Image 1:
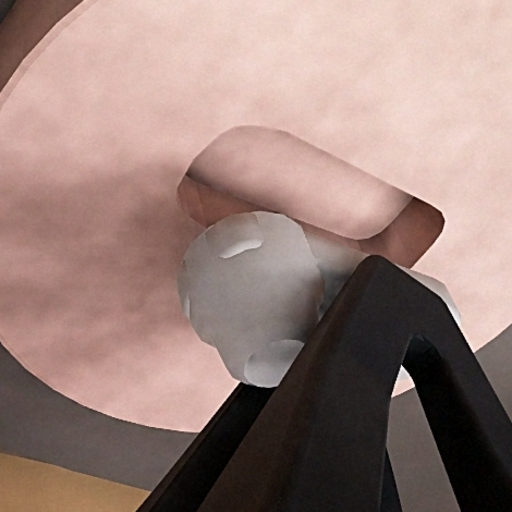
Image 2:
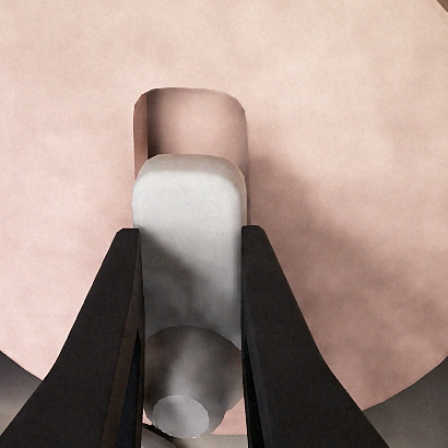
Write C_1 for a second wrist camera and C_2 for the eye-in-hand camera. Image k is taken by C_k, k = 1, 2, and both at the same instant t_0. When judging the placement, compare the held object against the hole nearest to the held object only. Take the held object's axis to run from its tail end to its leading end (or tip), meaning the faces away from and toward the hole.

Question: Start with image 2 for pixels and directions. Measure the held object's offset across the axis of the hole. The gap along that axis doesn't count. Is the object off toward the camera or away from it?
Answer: away

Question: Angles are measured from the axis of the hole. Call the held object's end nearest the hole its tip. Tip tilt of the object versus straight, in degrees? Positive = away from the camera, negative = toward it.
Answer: +2.1°

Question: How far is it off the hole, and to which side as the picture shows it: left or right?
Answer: 3 mm to the right
